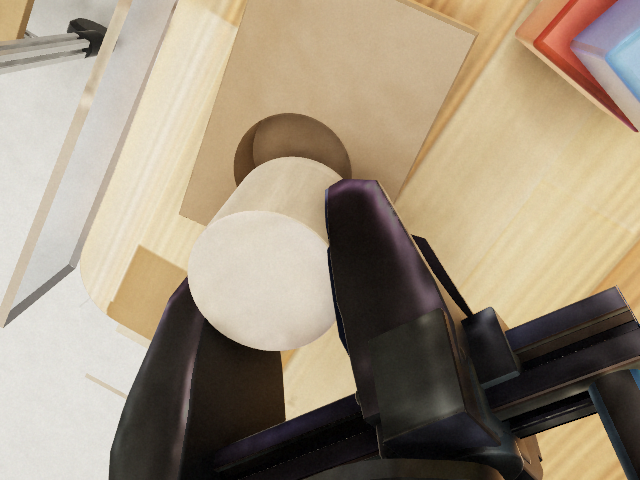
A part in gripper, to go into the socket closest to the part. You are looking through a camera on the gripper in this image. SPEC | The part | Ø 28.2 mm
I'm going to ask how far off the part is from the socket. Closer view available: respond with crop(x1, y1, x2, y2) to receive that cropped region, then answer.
crop(110, 50, 370, 310)
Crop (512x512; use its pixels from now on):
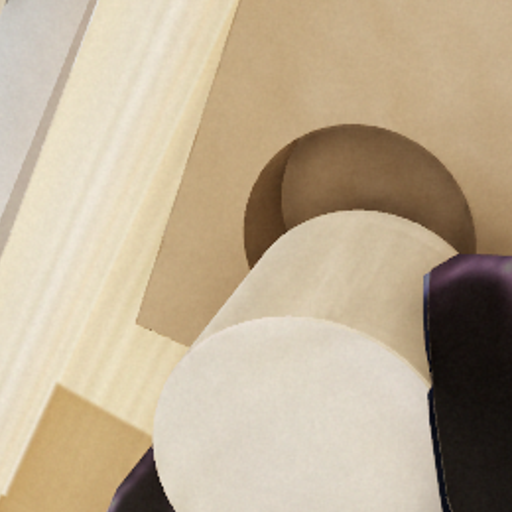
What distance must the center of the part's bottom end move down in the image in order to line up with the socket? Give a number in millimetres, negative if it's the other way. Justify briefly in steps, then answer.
Leading end at (367, 330), socket at (358, 243)
Gap along the axis ≈ 15.1 mm
Pushed straight in, it lands at (391, 287)
Its miss has a component of 43.1 px down in the image
Scale that way ≈ 7.83 px/mm
Offset = 43.1 / 7.83 = 5.5 mm
So: -5.5
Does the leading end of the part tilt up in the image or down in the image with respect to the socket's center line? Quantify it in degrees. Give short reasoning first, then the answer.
Leading end at (367, 330)
20 mm back along its center line: (328, 412)
If it were straight, that would be at (326, 403)
The difference has a component of 9.3 px down in the image
At about 9.52 px/mm, that's 9.3 / 9.52 = 1.0 mm
Its rear end leans asin(1.0 / 20) = 3° that way, so its leading end points up in the image
So: Up, 3°
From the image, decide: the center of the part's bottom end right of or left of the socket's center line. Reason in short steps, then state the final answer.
Leading end at (367, 330), socket at (358, 243)
Gap along the axis ≈ 15.1 mm
Pushed straight in, it lands at (391, 287)
Its miss has a component of 32.9 px right
Scale that way ≈ 8.04 px/mm
Offset = 32.9 / 8.04 = 4.1 mm
So: Right
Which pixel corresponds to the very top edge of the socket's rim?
(355, 123)
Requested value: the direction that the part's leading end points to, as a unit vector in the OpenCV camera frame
[0.15, -0.43, 0.89]
